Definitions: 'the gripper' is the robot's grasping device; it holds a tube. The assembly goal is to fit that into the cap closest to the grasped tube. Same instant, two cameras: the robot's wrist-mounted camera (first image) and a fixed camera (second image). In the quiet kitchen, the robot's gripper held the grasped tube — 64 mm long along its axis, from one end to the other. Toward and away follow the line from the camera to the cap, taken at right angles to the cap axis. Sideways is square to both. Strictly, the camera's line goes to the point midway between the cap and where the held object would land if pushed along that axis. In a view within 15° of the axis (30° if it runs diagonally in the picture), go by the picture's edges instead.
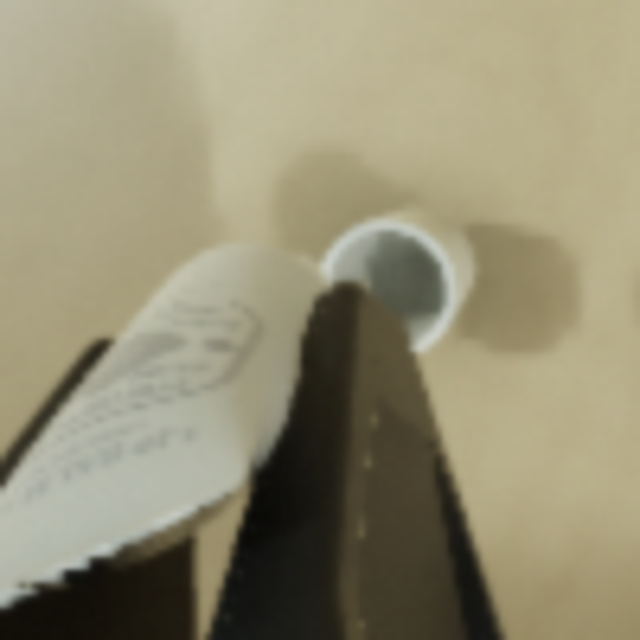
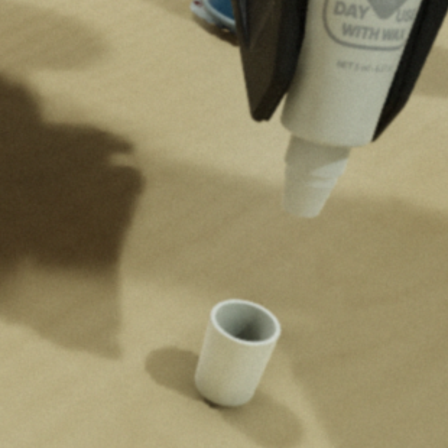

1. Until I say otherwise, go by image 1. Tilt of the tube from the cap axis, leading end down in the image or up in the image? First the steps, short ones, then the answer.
Leading end at (293, 288)
50 mm back along its center line: (117, 490)
If it were straight, that would be at (98, 412)
The difference has a component of 78.1 px down in the image
At about 16.21 px/mm, that's 78.1 / 16.21 = 4.8 mm
Its back end leans asin(4.8 / 50) = 6° that way, so its leading end points up in the image
Answer: up

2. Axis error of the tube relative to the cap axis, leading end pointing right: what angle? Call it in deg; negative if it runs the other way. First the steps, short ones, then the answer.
Leading end at (293, 288)
50 mm back along its center line: (117, 490)
If it were straight, that would be at (98, 412)
The difference has a component of 17.8 px right
At about 15.56 px/mm, that's 17.8 / 15.56 = 1.1 mm
Its back end leans asin(1.1 / 50) = 1° that way, so its leading end points left
Answer: -1

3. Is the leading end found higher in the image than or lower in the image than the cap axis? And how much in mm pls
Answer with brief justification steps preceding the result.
Leading end at (293, 288), cap at (387, 290)
Gap along the axis ≈ 31.0 mm
Pushed straight in, it lands at (362, 245)
Its miss has a component of 44.0 px up in the image
Scale that way ≈ 9.26 px/mm
Offset = 44.0 / 9.26 = 4.8 mm
Answer: higher, 4.8 mm

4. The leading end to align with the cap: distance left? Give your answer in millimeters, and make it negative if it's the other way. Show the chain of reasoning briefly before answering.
Leading end at (293, 288), cap at (387, 290)
Gap along the axis ≈ 31.0 mm
Pushed straight in, it lands at (362, 245)
Its miss has a component of 24.6 px left
Scale that way ≈ 9.14 px/mm
Offset = 24.6 / 9.14 = 2.7 mm
Answer: -2.7
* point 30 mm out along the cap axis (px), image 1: (325, 340)
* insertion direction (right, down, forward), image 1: [0.21, -0.04, 0.98]
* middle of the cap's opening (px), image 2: (245, 321)
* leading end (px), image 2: (299, 211)
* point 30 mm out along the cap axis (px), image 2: (285, 200)
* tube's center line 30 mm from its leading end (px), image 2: (350, 46)
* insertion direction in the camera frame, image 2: [-0.11, 0.77, 0.63]
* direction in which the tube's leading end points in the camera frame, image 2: [-0.12, 0.82, 0.55]
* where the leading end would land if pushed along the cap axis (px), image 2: (255, 338)

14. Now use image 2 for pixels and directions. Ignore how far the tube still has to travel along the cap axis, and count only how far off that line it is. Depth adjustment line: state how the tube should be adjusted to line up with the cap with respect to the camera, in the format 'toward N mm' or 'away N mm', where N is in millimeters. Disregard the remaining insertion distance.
away 4.6 mm

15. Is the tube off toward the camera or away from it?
toward
